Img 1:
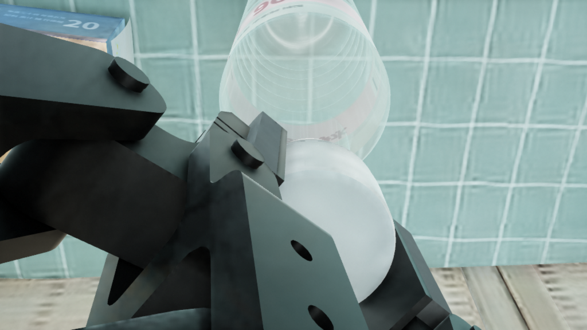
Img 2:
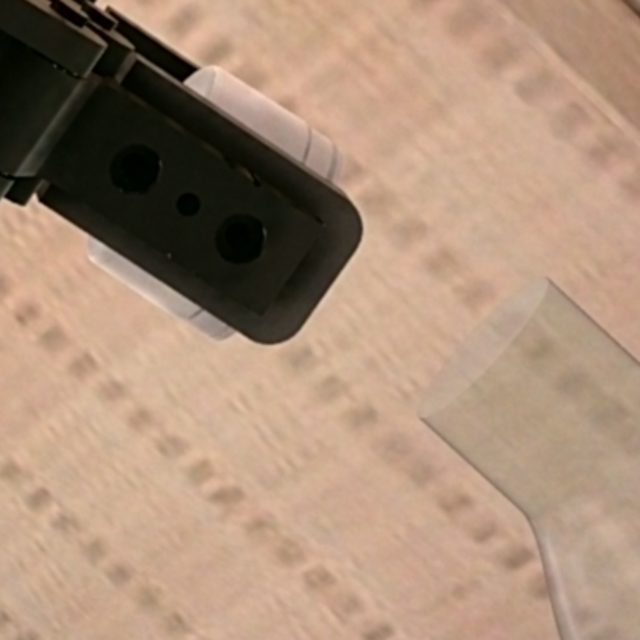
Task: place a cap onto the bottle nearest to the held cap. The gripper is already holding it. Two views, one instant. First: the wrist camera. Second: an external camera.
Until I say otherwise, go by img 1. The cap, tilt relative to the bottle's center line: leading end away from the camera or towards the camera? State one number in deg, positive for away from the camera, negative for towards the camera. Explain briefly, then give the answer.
If it were straight, the cap would be seen about 32° from end-on
It's seen about 22° from end-on
Its tail end leans 32 - 22 = 10° towards the camera, so its leading end points away from the camera
Answer: 10
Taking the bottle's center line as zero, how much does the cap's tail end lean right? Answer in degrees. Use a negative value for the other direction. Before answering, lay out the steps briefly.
Leading end at (310, 205)
10 mm back along its center line: (311, 223)
If it were straight, that would be at (311, 231)
The difference has a component of 0.9 px right
At about 4.87 px/mm, that's 0.9 / 4.87 = 0.2 mm
Its tail end leans asin(0.2 / 10) = 1° that way, so its leading end points left
Answer: 1
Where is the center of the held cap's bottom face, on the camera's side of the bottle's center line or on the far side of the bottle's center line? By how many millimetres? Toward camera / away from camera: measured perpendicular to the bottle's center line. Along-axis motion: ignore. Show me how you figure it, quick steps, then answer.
Img 1: leading end at (310, 205), bottle at (309, 179)
Img 2: leading end at (276, 243), bottle at (482, 346)
Let g be the gap along the axis, d the offset away from img 1's camera, and s the offset to the right in img 1
s ≈ -0.1 mm
In img 1 it looks 5.7 mm out along the axis: 0.49 g + 0.87 d = 5.7
In img 2 it looks 29.3 mm out along the axis: 0.98 g + 0.12 d + 0.15 s = 29.3
Solving: g = 31.3 mm, d = -11.1 mm
Answer: 11.1 mm to the camera's side
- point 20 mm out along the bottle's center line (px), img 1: (311, 219)
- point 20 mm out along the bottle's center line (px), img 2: (375, 248)
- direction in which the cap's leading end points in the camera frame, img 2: [0.82, 0.54, 0.21]
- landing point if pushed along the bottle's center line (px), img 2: (447, 399)
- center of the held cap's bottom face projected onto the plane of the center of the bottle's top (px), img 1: (306, 144)
